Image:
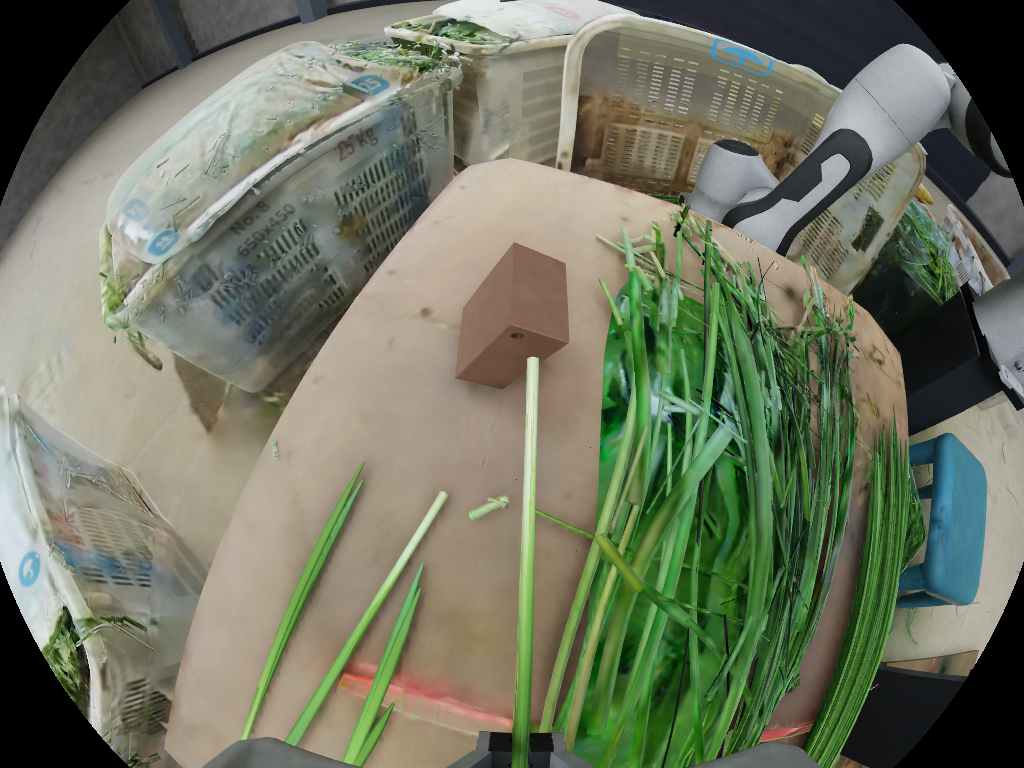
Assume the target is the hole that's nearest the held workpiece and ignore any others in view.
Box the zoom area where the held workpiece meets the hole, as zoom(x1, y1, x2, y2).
zoom(470, 300, 610, 440)
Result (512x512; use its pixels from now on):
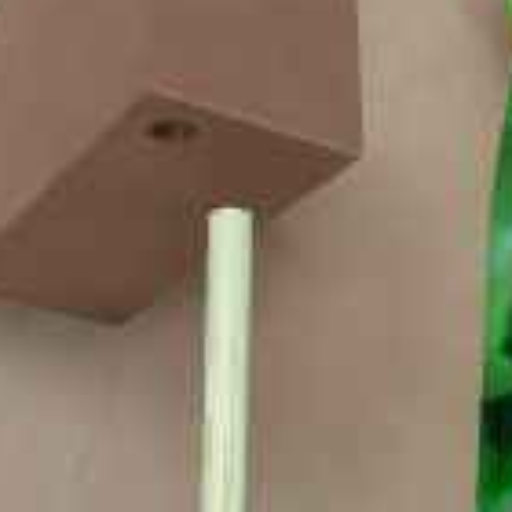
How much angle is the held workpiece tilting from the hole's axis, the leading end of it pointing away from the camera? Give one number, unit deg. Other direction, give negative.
-7
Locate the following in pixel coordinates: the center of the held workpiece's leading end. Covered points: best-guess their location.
(230,207)
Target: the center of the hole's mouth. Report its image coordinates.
(172,131)
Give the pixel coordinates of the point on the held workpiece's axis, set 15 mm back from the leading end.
(228,334)
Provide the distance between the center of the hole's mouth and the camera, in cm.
16.1 cm
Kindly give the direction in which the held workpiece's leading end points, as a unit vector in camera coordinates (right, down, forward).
[0.03, -0.96, 0.27]
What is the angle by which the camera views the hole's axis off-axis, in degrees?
60
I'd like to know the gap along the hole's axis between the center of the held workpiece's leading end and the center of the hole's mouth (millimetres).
10.0
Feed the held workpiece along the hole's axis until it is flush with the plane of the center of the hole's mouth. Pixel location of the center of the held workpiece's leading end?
(231,131)
